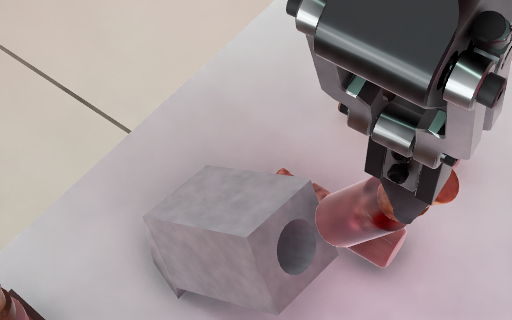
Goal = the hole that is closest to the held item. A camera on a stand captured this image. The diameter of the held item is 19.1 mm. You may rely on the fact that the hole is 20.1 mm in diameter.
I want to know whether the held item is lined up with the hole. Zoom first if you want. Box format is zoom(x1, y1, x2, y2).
zoom(220, 80, 460, 320)
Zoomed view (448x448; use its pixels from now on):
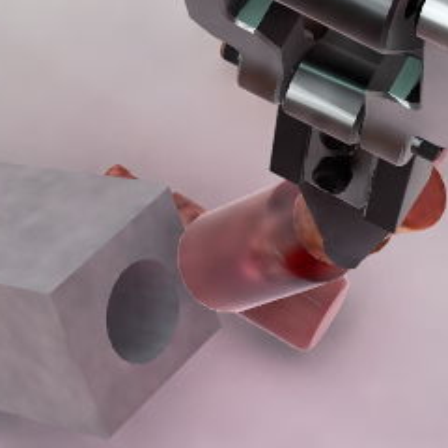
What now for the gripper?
Tilt the held item's tail end 16 degrees toward the bottom of the picture and 21 degrees away from the viewer, pivoting on its leading end. Shift the held item 11.3 mm toward the bottom of the picture. Then slide it straight in.
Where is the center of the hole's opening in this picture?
(143, 311)
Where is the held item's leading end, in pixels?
(218, 263)
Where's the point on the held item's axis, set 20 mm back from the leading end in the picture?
(276, 240)
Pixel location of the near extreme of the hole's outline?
(106, 305)
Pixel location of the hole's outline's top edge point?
(153, 258)
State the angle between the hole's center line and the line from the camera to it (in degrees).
48 degrees
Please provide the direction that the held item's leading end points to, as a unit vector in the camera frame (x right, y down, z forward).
[-0.43, 0.26, 0.87]
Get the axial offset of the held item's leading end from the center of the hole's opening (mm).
16.0 mm
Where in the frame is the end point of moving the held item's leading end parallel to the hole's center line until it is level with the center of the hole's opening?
(154, 253)
